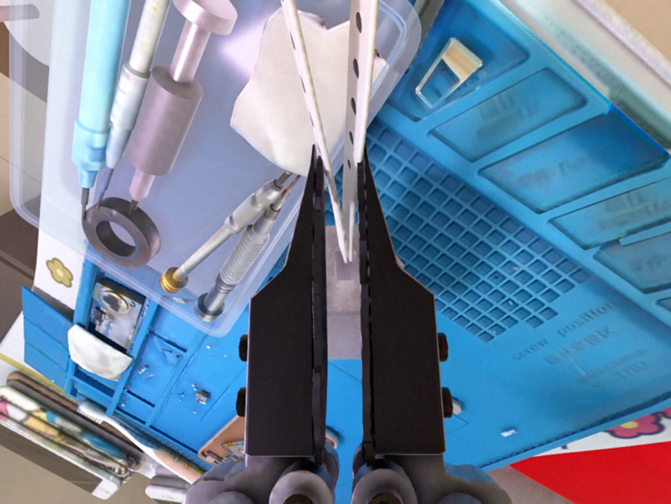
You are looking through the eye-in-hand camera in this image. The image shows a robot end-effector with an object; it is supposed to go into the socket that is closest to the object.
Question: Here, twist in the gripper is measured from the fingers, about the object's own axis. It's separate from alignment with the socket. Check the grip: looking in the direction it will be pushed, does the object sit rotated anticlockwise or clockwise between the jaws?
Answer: It sits rotated anticlockwise between the jaws.

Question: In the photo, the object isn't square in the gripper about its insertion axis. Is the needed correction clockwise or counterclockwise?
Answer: Clockwise

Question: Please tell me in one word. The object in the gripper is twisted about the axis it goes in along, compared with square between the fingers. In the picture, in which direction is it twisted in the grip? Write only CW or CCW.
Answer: CCW

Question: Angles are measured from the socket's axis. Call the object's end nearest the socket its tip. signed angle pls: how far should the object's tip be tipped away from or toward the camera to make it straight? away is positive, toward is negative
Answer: -4°

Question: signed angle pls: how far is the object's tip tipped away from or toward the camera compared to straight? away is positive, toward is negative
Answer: +4°

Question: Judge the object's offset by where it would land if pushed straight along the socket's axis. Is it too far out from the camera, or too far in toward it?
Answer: Too far out from the camera, 3 mm.

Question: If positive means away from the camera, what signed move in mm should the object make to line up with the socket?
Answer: -3 mm

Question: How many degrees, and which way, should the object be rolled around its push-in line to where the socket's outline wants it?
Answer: 16° clockwise.

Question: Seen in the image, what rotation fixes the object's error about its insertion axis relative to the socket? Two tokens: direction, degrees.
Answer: clockwise 16

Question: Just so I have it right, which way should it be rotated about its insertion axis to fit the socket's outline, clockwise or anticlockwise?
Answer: Clockwise
